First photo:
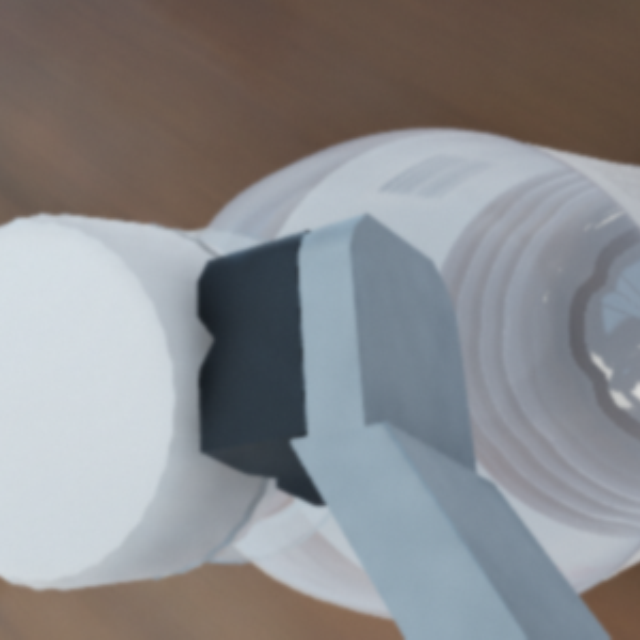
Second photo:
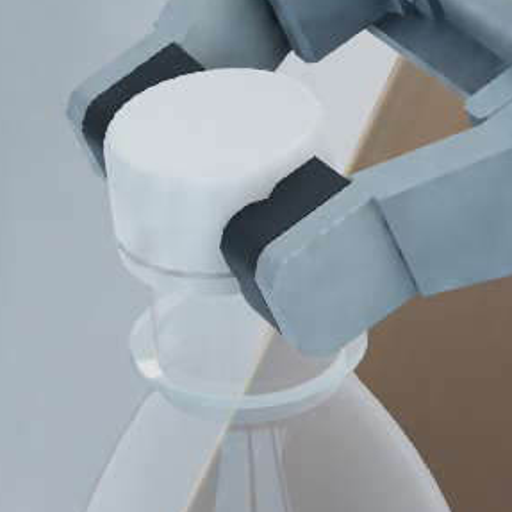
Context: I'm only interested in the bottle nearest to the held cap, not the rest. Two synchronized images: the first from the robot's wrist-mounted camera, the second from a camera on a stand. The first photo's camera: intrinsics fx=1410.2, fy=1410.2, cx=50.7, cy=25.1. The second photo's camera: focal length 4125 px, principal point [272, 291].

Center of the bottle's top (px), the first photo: [207, 392]
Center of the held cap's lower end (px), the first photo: [148, 395]
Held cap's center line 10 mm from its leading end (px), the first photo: [85, 395]
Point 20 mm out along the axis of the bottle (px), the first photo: [92, 406]
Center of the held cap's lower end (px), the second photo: [230, 235]
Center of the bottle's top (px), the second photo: [247, 331]
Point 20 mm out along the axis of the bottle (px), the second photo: [237, 206]
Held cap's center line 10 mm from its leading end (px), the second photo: [221, 173]
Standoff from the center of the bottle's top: 14 mm
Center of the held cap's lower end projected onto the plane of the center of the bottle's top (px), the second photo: [238, 324]
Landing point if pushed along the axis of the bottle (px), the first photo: [228, 386]
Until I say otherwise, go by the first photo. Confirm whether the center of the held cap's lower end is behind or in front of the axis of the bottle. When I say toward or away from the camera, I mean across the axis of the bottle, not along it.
In front
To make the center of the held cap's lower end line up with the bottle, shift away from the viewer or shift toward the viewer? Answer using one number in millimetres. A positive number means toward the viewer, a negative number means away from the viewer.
-2
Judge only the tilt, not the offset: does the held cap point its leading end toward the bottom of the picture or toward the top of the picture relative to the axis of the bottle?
Down
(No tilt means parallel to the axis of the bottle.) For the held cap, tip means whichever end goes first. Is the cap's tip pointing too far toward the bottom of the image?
Yes
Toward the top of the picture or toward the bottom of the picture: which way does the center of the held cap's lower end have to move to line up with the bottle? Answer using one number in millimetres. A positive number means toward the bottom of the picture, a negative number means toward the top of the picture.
0
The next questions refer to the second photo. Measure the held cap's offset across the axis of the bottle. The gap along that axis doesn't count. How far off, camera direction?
2 mm too far from the camera.
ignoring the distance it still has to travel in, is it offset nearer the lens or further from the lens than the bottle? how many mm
further from the lens, 2 mm
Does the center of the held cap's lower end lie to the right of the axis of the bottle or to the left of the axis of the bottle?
Left
